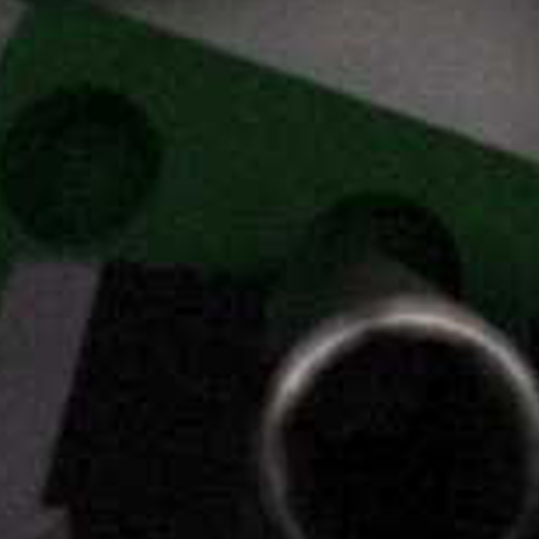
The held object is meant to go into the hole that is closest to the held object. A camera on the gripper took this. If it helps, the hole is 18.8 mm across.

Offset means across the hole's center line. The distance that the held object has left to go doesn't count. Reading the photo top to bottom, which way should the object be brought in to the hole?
Toward the top

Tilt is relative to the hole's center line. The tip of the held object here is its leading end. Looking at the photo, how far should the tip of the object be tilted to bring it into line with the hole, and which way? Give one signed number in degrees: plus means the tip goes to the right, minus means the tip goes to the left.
7°

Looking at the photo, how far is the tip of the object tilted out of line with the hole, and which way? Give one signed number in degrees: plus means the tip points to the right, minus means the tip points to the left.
-7°

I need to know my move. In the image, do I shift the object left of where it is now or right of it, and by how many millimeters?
Right of it, 3.0 mm

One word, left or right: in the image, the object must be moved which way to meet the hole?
right

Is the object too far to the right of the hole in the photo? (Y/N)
N

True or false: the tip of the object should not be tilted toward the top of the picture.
True
